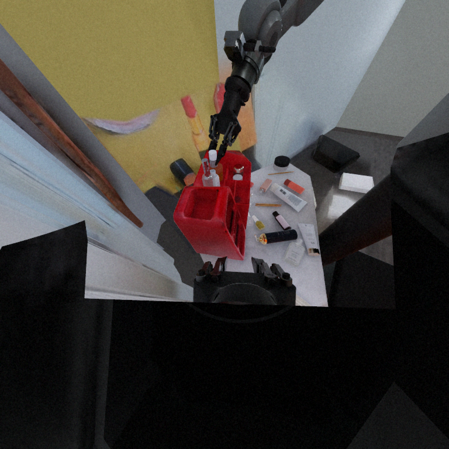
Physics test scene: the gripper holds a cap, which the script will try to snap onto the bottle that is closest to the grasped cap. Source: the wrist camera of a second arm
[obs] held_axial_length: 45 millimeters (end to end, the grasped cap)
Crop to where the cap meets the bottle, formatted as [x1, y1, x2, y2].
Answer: [170, 120, 270, 220]
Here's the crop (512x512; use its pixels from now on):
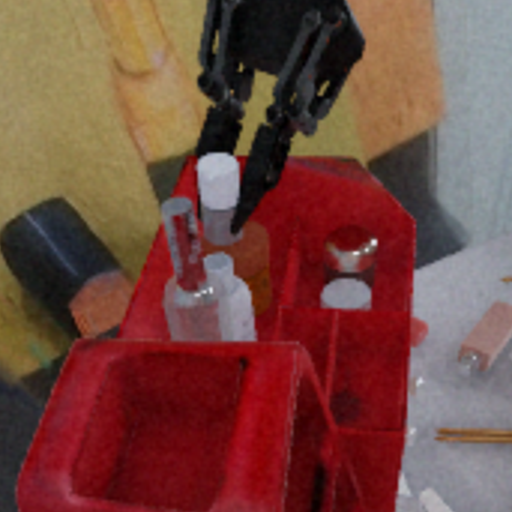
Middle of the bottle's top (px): [216, 262]
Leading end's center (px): [224, 234]
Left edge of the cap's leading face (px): [204, 236]
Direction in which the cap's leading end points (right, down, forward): [0.01, 0.53, 0.85]
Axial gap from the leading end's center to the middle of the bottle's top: 16 mm
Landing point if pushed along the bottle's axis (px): [227, 256]
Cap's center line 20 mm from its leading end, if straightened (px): [219, 203]

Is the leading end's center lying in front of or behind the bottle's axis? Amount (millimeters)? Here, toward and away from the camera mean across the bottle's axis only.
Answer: Unclear from this view: somewhere between 6 mm in front and 8 mm behind. A closer look or another angle would help.
